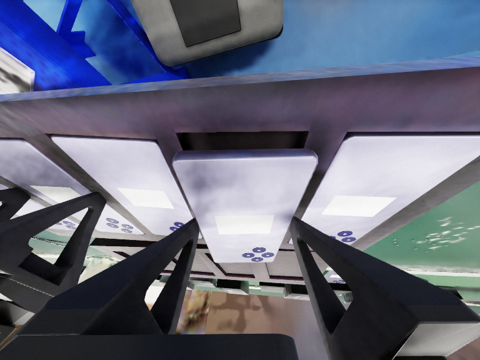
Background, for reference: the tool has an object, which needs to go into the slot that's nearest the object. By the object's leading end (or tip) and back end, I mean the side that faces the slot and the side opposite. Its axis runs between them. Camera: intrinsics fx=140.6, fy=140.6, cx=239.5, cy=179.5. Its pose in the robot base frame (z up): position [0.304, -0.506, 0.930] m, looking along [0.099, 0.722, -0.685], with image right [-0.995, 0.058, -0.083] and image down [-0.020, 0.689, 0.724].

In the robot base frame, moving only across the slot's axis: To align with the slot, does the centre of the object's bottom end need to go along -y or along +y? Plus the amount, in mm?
3.2 mm -y
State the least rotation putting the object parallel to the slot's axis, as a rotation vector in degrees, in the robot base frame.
[-3, 5, 0]
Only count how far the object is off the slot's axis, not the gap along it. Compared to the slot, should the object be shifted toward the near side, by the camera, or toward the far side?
Toward the near side, 3.1 mm.
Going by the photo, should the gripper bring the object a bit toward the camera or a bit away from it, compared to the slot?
A bit toward the camera, 3.1 mm.
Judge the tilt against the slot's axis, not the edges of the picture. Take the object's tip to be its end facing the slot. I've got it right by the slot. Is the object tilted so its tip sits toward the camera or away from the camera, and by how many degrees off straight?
Tip away from the camera, 3°
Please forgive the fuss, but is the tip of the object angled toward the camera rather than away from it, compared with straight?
No
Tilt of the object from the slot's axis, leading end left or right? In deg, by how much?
5° left
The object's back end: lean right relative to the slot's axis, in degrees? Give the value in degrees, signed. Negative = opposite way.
5
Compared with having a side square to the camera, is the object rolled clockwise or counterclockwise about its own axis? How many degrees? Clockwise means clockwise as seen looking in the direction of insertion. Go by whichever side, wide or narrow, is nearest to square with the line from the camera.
1° clockwise
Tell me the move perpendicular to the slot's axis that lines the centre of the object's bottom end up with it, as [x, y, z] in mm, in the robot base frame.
[0.4, -3.2, 0.0]
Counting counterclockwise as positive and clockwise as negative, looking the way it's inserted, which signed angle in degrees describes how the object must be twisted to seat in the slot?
2°
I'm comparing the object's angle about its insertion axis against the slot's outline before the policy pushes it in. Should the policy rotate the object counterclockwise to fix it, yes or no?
Yes.
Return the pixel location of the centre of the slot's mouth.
(244, 208)
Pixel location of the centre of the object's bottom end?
(243, 224)
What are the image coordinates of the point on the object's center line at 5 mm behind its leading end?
(244, 229)
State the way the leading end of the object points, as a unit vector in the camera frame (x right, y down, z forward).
[-0.01, -0.69, 0.73]
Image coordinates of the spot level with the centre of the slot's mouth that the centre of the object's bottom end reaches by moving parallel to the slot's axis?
(244, 210)
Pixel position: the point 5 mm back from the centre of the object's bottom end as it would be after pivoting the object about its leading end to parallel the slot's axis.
(243, 230)
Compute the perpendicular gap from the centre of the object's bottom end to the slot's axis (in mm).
3.2
